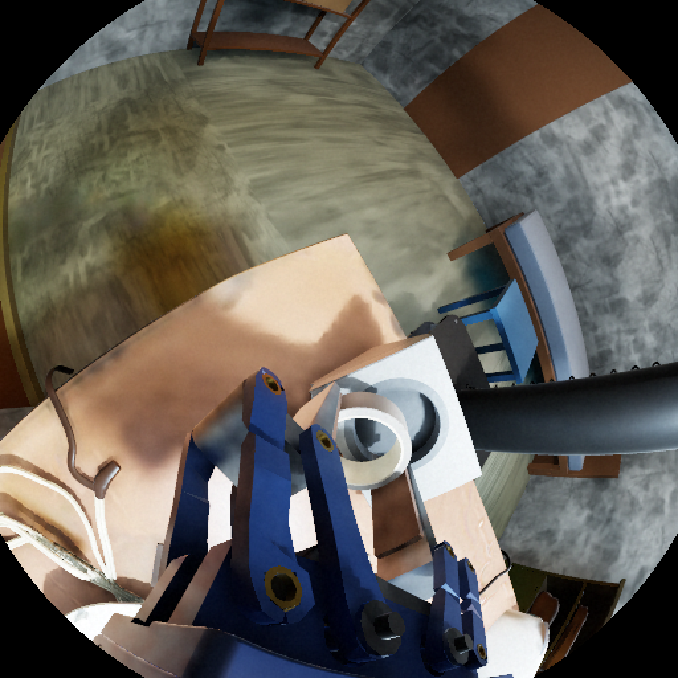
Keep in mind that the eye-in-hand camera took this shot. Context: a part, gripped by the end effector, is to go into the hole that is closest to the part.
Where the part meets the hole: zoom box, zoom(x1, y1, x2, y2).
zoom(250, 280, 520, 550)
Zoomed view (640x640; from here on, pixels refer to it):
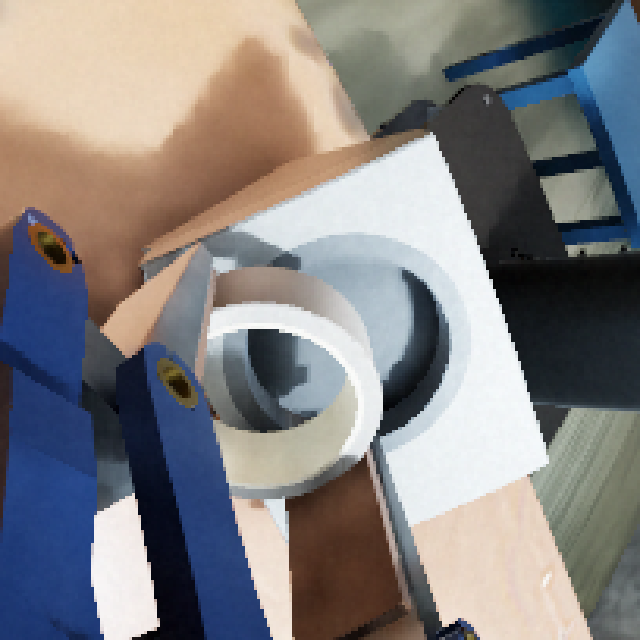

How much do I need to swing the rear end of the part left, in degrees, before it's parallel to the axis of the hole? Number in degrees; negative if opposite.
-1

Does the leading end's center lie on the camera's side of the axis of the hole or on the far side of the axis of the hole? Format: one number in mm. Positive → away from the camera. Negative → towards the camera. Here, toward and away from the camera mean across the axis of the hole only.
-3.6
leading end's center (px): (262, 364)
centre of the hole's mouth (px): (349, 356)
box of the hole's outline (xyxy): [244, 255, 449, 444]
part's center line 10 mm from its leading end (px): (260, 389)
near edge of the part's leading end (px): (248, 265)
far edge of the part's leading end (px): (273, 448)
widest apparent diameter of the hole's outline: 209 px
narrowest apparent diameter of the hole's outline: 186 px
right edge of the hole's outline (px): (450, 341)
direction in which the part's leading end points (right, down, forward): [0.10, -0.18, 0.98]
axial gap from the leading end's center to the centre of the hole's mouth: 7.0 mm
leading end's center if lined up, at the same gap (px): (352, 369)
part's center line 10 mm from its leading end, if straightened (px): (261, 384)
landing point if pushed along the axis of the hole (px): (263, 351)
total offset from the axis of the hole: 19.2 mm
